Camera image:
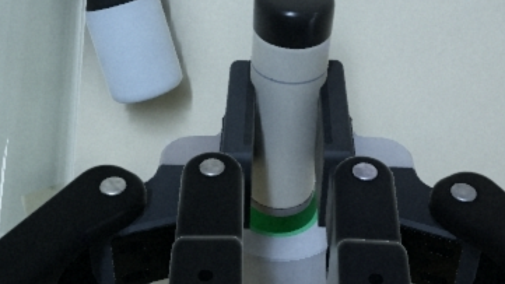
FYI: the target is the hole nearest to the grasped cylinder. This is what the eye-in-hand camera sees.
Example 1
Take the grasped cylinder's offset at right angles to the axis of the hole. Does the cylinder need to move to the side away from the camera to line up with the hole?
Yes
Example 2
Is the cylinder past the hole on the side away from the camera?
No
